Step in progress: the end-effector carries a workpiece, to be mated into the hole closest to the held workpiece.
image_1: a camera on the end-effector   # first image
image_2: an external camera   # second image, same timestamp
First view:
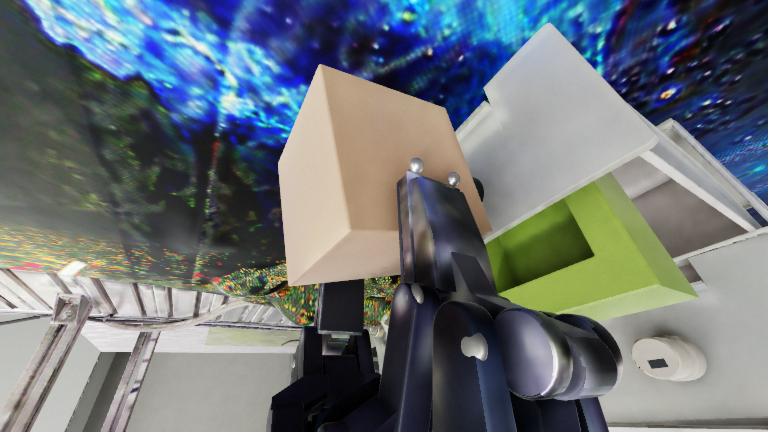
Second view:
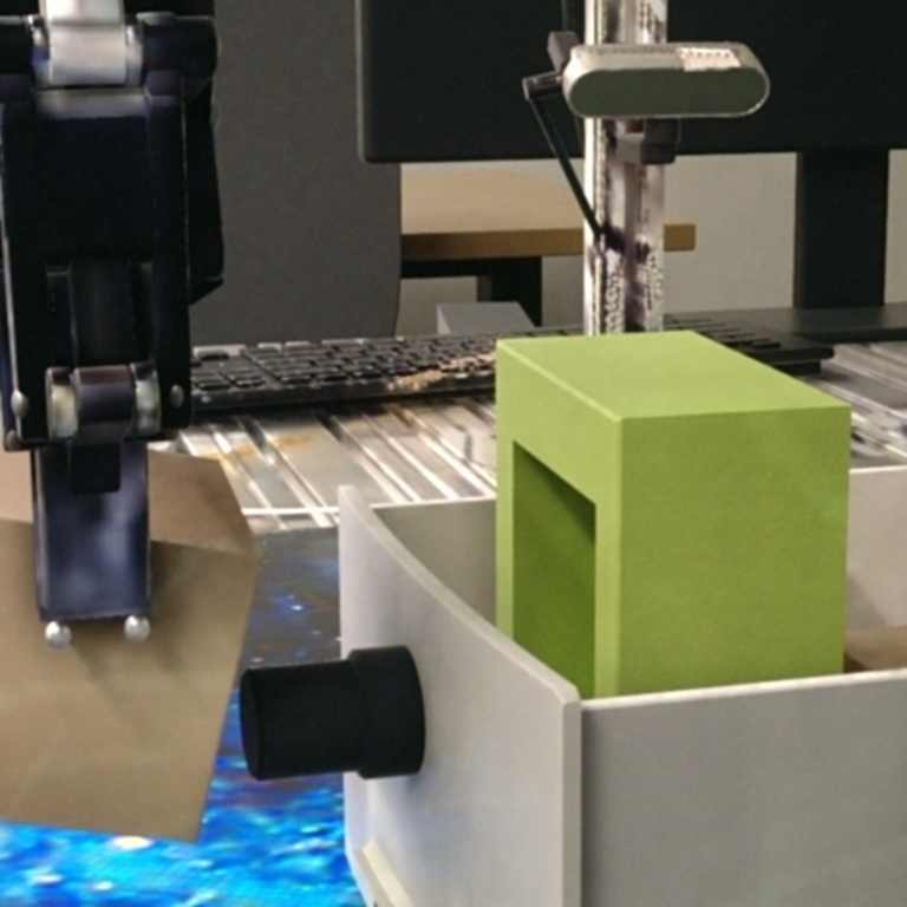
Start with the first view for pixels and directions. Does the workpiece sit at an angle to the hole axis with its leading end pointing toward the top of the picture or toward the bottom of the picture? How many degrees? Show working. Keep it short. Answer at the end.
Leading end at (422,197)
50 mm back along its center line: (324,188)
If it were straight, that would be at (323,164)
The difference has a component of 22.6 px toward the bottom of the picture
At about 2.57 px/mm, that's 22.6 / 2.57 = 8.8 mm
Its rear end leans asin(8.8 / 50) = 10° that way, so its leading end points toward the top of the picture
=> Up, 10°
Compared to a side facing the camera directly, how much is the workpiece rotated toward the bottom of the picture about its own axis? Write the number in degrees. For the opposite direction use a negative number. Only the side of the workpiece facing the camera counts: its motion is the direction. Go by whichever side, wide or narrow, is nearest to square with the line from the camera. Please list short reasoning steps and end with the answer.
Across its leading end, its midline runs from (407,147) to (440,257)
Square to the camera, that would run from (429,135) to (416,258)
So it's rolled about 32° toward the top of the picture
=> -32
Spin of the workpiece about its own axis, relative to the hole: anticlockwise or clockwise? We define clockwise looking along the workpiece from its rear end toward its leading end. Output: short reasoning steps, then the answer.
Across its leading end, its midline runs from (407,147) to (440,257)
Matched to the hole, that would run from (404,151) to (444,254)
So it's rolled about 5° clockwise
=> Clockwise
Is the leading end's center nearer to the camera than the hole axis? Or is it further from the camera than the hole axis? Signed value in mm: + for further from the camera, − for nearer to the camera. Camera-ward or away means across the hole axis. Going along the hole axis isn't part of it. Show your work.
The first view: leading end at (422,197), hole at (516,229)
The second view: leading end at (209,643), hole at (551,615)
Let g be the gap along the axis, d the offset away from the first view's camera, and s the offset downward in the first view
s ≈ 0.1 mm
In the first view it looks 43.3 mm out along the axis: 0.6 g + 0.8 d = 43.3
In the second view it looks 68.4 mm out along the axis: 0.96 g - 0.12 d - 0.24 s = 68.4
Solving: g = 71.4 mm, d = 0.6 mm
=> 0.6
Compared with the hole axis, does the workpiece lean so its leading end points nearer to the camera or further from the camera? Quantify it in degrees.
Further, 8°
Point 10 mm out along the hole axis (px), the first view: (505,225)
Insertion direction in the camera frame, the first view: [0.85, 0.24, 0.46]
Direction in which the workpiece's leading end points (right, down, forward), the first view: [0.83, 0.03, 0.56]
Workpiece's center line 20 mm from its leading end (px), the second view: (110,630)
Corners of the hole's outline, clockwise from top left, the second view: (512,438), (596,504), (593,809), (512,709)
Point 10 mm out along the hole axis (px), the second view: (504,618)
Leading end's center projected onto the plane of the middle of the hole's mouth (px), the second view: (551,616)
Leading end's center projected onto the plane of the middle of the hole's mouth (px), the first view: (516,229)
